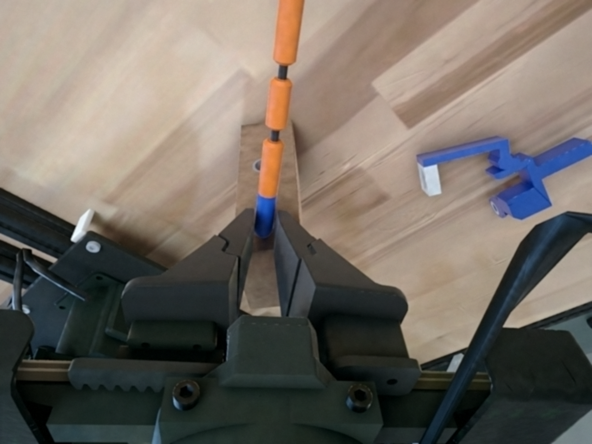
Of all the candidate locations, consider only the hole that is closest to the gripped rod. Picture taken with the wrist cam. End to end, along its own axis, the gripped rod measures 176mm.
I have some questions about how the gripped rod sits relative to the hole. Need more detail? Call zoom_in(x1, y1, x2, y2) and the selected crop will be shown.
zoom_in(190, 170, 310, 290)
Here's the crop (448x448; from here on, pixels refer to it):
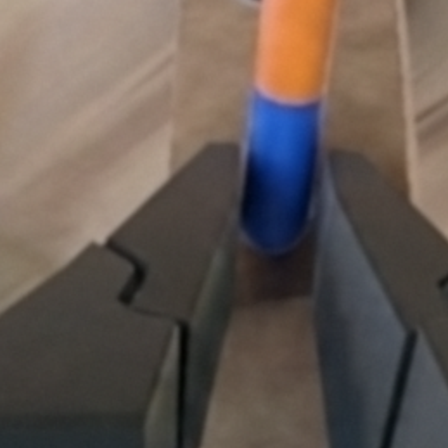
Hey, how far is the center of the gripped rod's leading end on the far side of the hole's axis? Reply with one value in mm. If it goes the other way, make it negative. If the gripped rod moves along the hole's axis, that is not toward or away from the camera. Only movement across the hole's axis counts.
-6.8
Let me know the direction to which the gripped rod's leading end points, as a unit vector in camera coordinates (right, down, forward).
[-0.14, 0.78, 0.61]
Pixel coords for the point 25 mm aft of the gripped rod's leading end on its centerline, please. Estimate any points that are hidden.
(291, 75)
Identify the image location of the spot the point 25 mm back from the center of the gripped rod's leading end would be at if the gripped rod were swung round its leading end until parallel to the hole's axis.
(235, 95)
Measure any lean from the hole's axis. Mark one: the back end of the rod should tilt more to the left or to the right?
left
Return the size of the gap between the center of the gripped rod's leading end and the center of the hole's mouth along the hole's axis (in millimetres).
1.2 mm
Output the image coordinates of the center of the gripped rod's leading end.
(270, 245)
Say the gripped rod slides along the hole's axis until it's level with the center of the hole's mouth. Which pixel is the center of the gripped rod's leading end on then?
(271, 252)
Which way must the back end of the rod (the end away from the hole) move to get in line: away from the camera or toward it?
Toward it
